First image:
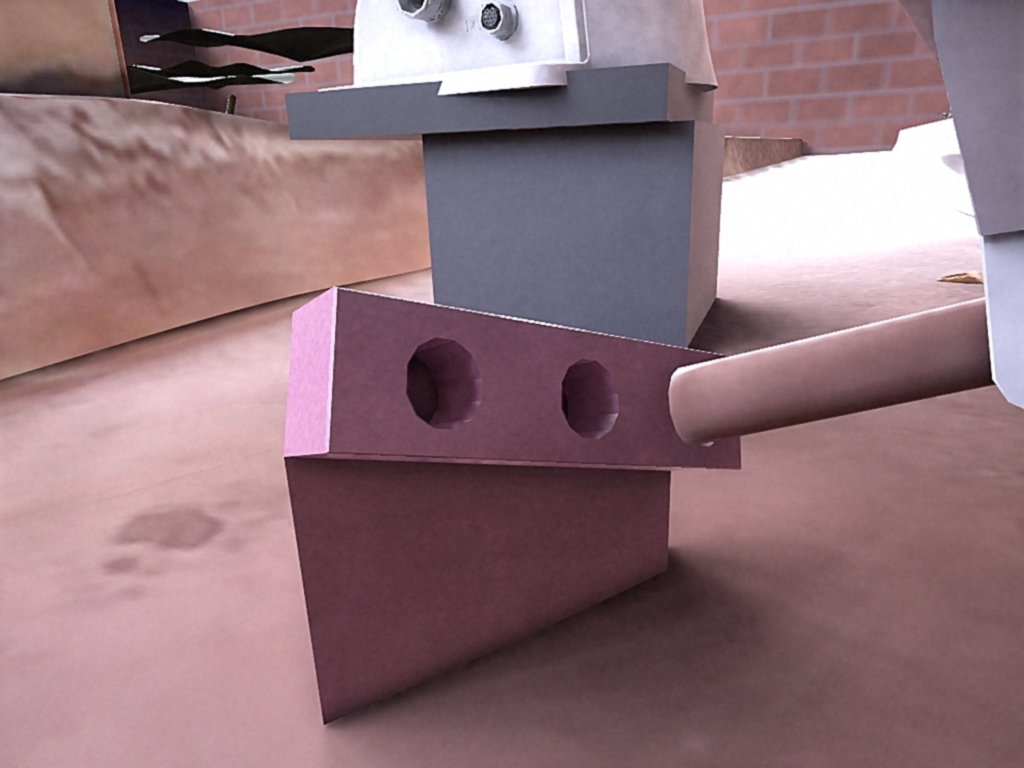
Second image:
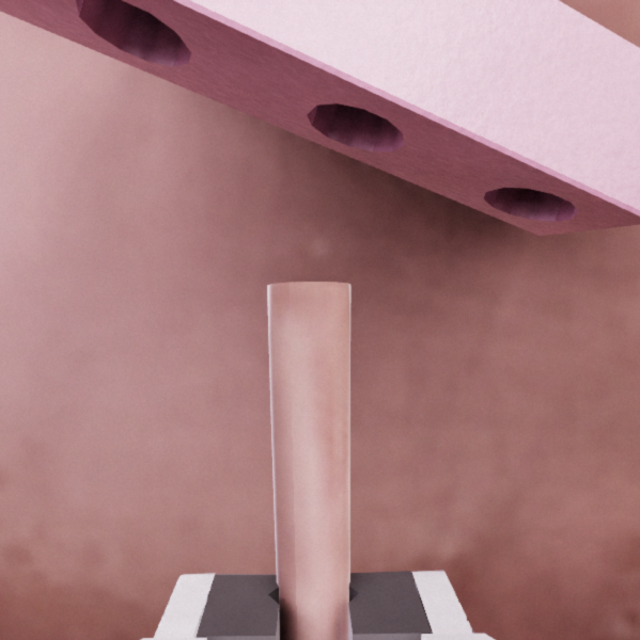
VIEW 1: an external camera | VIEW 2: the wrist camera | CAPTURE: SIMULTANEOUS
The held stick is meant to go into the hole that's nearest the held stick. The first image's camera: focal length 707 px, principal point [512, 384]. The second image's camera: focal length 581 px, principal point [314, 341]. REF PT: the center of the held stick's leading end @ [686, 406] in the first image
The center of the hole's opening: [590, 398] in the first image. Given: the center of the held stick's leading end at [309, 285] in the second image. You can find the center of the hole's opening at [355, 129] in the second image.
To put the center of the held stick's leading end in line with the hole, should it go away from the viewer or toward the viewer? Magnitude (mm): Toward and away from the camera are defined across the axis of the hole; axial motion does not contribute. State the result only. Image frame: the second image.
3.3 mm toward
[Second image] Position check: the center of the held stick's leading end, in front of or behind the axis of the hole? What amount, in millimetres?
3.3 mm behind
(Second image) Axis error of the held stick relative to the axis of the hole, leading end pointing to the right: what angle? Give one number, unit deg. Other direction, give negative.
-17.4
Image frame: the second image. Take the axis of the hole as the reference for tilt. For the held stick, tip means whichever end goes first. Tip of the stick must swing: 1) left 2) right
2
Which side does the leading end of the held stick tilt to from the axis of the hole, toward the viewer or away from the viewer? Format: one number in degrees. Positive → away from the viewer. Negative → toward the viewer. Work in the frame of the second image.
-0.3
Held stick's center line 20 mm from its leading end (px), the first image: [820, 386]
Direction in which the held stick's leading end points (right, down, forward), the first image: [-0.77, 0.16, 0.61]
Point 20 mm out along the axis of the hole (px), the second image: [313, 271]
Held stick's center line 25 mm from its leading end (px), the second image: [311, 460]
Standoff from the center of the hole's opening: 21.7 mm
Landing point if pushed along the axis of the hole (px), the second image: [353, 137]
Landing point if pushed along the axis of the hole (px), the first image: [594, 416]
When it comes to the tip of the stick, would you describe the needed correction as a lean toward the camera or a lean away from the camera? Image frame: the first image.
Away
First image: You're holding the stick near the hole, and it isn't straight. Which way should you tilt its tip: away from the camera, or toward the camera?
away
